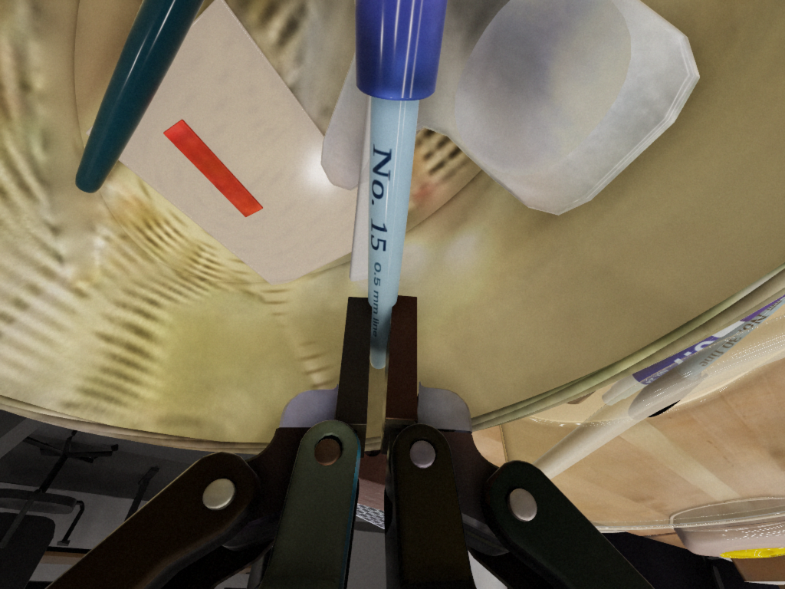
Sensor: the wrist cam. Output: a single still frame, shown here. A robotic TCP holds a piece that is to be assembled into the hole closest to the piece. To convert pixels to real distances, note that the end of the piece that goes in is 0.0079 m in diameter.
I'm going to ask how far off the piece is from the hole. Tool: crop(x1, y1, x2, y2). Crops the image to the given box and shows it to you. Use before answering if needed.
crop(250, 310, 470, 530)
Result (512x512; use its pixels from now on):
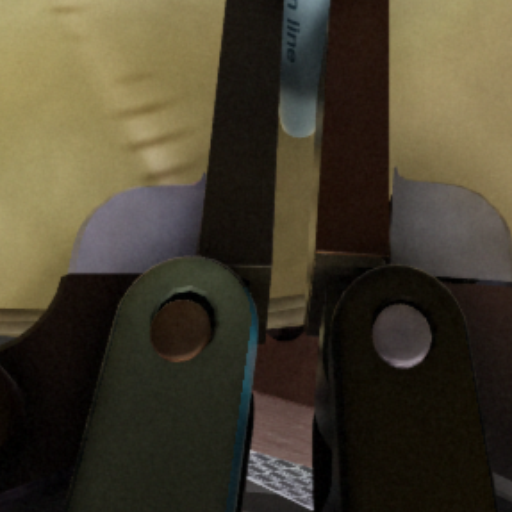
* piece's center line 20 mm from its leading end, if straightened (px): (306, 43)
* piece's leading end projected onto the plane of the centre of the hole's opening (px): (283, 304)
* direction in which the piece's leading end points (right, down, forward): [-0.07, 0.70, 0.71]
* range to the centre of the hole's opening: 18.7 cm
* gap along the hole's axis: 73.5 mm
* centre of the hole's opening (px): (284, 316)
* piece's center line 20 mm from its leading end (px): (305, 39)
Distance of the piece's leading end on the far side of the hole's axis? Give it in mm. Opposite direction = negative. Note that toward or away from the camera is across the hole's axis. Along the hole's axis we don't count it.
2.3
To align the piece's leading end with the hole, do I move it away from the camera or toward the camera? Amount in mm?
toward, 2.3 mm
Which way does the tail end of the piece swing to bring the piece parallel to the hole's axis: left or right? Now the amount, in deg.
right, 1°
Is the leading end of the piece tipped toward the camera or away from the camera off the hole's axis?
toward
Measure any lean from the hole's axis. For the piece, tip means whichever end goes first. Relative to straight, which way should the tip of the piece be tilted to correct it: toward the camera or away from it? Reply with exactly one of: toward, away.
away
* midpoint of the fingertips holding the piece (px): (305, 25)
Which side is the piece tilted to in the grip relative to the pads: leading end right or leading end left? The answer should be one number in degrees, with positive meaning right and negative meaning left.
1
